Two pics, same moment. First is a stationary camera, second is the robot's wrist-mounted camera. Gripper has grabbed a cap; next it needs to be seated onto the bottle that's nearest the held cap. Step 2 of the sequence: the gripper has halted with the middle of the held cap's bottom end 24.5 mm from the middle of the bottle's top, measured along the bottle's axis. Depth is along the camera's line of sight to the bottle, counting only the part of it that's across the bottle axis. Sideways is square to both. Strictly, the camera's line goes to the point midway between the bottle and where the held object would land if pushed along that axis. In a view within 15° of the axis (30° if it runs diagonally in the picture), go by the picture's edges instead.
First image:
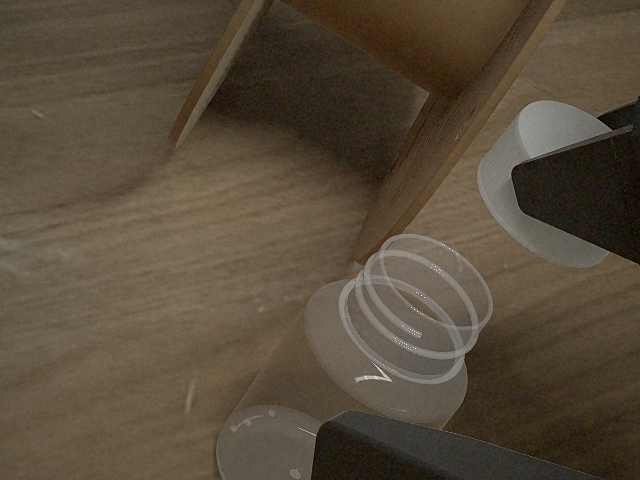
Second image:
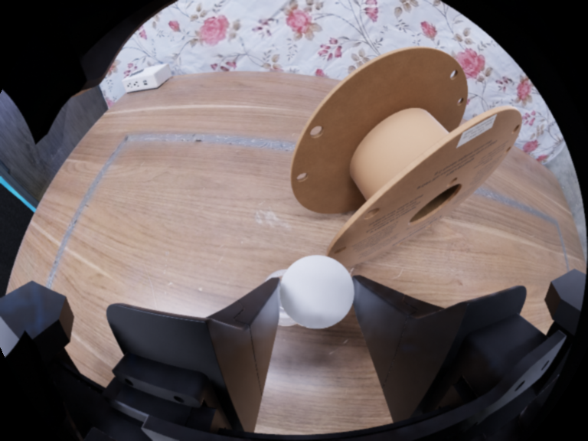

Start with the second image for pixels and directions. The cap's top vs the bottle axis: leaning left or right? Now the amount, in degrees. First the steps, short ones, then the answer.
Bottom at (314, 295)
10 mm back along its center line: (316, 292)
If it were straight, that would be at (316, 292)
The difference has a component of 0.3 px left
At about 1.95 px/mm, that's 0.3 / 1.95 = 0.2 mm
Its top leans asin(0.2 / 10) = 1° that way, so its bottom points right
Answer: Left, 1°
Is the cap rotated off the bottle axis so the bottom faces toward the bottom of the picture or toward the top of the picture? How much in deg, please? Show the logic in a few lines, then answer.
Bottom at (314, 295)
10 mm back along its center line: (316, 292)
If it were straight, that would be at (316, 292)
The difference has a component of 0.8 px toward the bottom of the picture
At about 1.91 px/mm, that's 0.8 / 1.91 = 0.4 mm
Its top leans asin(0.4 / 10) = 2° that way, so its bottom points toward the top of the picture
Answer: Up, 2°
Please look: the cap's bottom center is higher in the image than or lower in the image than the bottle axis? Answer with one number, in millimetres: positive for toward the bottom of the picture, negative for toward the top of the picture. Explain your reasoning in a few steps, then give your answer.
Bottom at (314, 295), bottle at (285, 291)
Gap along the axis ≈ 24.5 mm
Pushed straight on, it lands at (309, 300)
Its miss has a component of 9.7 px toward the bottom of the picture
Scale that way ≈ 1.47 px/mm
Offset = 9.7 / 1.47 = 6.6 mm
Answer: 6.6
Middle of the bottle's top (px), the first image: (437, 280)
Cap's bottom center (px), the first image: (543, 208)
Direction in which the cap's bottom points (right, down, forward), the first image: [-0.47, 0.65, 0.60]
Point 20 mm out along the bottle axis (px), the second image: (285, 285)
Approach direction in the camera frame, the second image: [-0.03, 0.47, 0.88]
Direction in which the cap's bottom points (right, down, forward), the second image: [-0.01, 0.44, 0.90]
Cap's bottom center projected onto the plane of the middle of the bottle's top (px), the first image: (490, 278)
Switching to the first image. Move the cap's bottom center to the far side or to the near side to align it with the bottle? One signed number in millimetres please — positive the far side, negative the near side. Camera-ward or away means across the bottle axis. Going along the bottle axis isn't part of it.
-14.1
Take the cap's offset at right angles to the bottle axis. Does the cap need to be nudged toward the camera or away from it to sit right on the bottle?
Toward it
